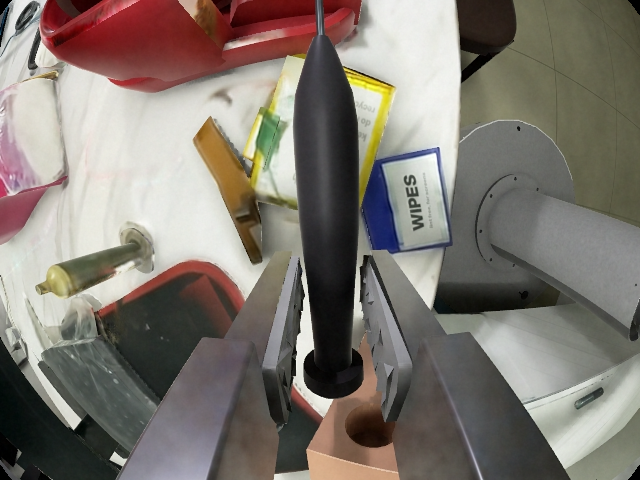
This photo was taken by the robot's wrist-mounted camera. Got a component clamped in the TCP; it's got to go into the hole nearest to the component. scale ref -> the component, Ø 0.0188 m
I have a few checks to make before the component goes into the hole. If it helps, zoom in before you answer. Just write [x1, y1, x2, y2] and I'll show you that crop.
[80, 90, 470, 480]
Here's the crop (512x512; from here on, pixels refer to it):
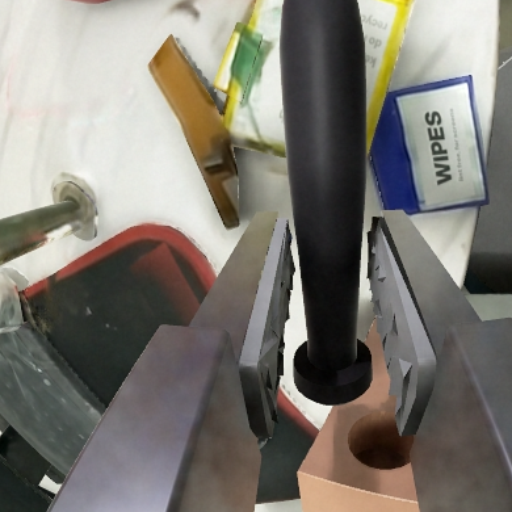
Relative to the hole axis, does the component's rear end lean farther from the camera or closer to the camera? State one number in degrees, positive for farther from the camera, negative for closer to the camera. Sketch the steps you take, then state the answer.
Leading end at x=333, y=381
50 mm back along its center line: x=326, y=180
If it were straight, that would be at x=332, y=178
The difference has a component of 1.8 px closer to the camera
At about 1.55 px/mm, that's 1.8 / 1.55 = 1.2 mm
Its rear end leans asin(1.2 / 50) = 1° that way, so its leading end points farther from the camera
Answer: -1
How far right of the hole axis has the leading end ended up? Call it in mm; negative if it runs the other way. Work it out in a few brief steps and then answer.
Leading end at x=333, y=381, hole at x=385, y=438
Gap along the axis ≈ 33.9 mm
Pushed straight in, it lands at x=332, y=452
Its miss has a component of 51.4 px left
Scale that way ≈ 3.25 px/mm
Offset = 51.4 / 3.25 = 15.8 mm
Answer: -15.8
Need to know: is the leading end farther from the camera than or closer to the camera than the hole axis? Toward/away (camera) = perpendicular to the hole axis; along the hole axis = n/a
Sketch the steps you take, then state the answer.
Leading end at x=333, y=381, hole at x=385, y=438
Gap along the axis ≈ 33.9 mm
Pushed straight in, it lands at x=332, y=452
Its miss has a component of 17.0 px closer to the camera
Scale that way ≈ 2.53 px/mm
Offset = 17.0 / 2.53 = 6.7 mm
Answer: Closer
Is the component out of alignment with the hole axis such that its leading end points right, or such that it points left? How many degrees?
1° right
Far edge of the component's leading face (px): x=337, y=356
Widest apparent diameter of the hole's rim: 75 px
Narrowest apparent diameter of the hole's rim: 58 px
